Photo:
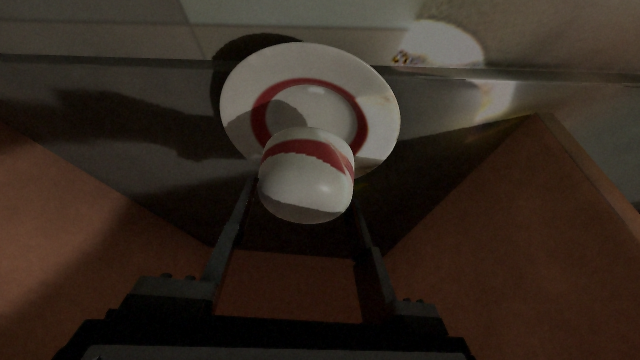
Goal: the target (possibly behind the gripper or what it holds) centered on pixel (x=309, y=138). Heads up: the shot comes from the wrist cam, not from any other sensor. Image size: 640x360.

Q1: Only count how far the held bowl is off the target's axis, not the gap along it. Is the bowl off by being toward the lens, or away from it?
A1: Toward the lens, 7 mm.

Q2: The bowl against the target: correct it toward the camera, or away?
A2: away

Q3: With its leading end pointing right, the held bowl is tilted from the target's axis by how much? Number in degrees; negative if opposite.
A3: -1

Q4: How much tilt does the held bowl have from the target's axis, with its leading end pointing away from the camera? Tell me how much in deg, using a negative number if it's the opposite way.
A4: 0

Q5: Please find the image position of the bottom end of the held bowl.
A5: (309, 160)

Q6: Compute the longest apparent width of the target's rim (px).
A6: 167

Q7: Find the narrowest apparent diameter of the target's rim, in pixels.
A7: 125

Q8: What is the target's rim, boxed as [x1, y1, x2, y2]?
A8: [227, 54, 392, 182]

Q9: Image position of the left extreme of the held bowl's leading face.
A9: (264, 154)

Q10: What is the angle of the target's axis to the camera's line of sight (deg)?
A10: 45

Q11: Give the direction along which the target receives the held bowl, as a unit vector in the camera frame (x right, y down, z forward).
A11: [0.08, -0.83, 0.55]

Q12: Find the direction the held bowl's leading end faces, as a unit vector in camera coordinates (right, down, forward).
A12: [0.06, -0.83, 0.56]

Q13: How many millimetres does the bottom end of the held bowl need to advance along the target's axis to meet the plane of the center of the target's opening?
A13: 33 mm

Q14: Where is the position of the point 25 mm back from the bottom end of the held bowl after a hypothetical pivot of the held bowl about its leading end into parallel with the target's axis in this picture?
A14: (305, 184)

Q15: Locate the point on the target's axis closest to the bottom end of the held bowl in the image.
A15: (305, 164)

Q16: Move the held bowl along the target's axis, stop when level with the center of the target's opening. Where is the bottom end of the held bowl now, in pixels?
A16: (312, 133)
